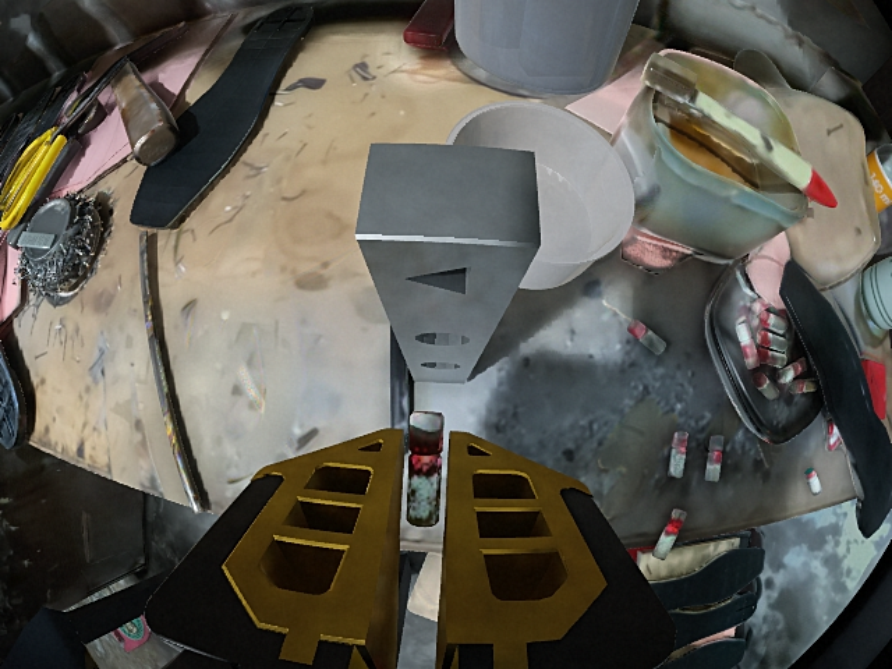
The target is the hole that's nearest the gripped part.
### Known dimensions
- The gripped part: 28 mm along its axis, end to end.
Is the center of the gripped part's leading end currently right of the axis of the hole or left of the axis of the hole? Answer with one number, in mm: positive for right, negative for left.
-3

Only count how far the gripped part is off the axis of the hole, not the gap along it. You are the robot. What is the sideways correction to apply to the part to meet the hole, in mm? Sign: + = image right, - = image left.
+3 mm
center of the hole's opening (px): [442, 339]
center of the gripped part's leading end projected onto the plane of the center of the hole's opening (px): [431, 336]

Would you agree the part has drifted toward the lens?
Yes

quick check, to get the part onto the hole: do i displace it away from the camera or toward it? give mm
away from the camera, 2 mm
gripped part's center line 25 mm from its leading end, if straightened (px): [422, 513]
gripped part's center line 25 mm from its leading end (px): [423, 510]

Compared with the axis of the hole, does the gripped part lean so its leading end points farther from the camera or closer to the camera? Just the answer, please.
closer

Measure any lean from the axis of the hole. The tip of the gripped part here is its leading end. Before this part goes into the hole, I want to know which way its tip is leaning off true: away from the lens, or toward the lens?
Toward the lens
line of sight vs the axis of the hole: 77°
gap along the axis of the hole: 19 mm
